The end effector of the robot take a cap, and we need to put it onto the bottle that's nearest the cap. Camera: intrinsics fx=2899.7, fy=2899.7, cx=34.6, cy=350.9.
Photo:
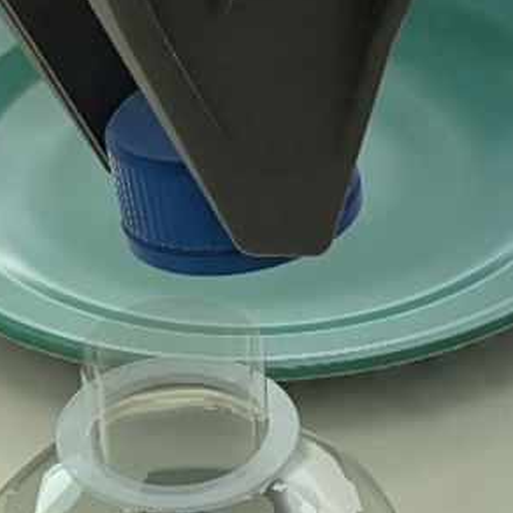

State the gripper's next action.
Swing the cap's top 7° right and 7° to the near side, pivoting on its bottom. Shift the cap 9.9 mm left and 1.0 mm to the near side. Then push it straight on.

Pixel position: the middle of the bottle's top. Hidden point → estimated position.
(172, 352)

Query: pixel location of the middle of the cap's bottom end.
(243, 215)

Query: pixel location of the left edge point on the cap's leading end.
(124, 236)

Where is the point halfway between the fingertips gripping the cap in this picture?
(216, 216)

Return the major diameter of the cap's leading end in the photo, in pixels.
242

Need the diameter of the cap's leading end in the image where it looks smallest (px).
112

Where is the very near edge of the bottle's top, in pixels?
(174, 410)

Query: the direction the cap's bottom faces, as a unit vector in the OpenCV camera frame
[0.21, 0.85, 0.49]

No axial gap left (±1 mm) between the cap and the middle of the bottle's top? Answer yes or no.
no

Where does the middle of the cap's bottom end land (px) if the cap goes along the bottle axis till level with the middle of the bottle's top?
(249, 343)
